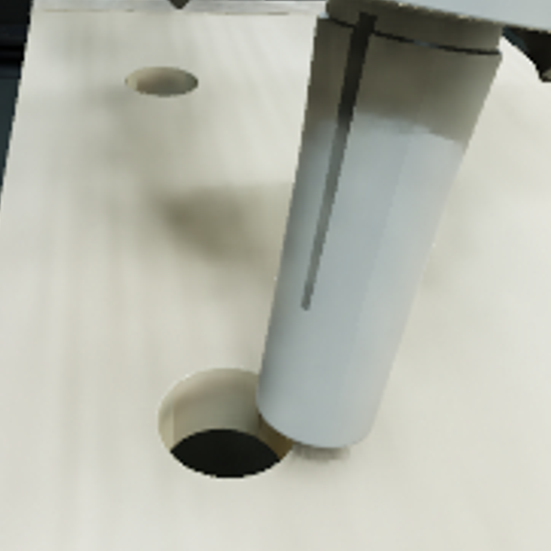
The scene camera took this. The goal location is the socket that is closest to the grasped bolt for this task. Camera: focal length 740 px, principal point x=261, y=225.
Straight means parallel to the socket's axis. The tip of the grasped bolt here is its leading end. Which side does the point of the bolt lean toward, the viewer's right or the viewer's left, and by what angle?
The viewer's left, 4°
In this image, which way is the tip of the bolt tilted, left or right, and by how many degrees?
Left, 4 degrees
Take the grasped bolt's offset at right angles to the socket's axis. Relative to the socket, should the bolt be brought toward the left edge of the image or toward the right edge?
It should be brought toward the left edge.
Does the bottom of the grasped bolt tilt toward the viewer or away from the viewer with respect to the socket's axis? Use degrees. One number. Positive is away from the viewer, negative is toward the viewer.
-12
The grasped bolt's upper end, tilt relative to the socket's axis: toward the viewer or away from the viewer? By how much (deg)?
Away, 12°
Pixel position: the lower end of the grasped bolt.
x=314, y=409
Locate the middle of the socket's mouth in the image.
x=228, y=418
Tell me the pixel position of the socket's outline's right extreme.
x=298, y=428
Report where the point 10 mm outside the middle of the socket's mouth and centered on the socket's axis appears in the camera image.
x=233, y=356
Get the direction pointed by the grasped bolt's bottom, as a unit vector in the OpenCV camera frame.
[-0.18, 0.91, 0.38]
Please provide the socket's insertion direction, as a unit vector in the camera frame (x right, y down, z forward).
[-0.08, 0.82, 0.57]
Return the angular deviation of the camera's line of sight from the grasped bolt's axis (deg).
55°
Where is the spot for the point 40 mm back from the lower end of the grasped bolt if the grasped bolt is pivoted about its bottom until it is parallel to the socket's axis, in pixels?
x=374, y=82
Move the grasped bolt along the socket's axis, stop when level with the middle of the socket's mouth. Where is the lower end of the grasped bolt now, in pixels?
x=310, y=428
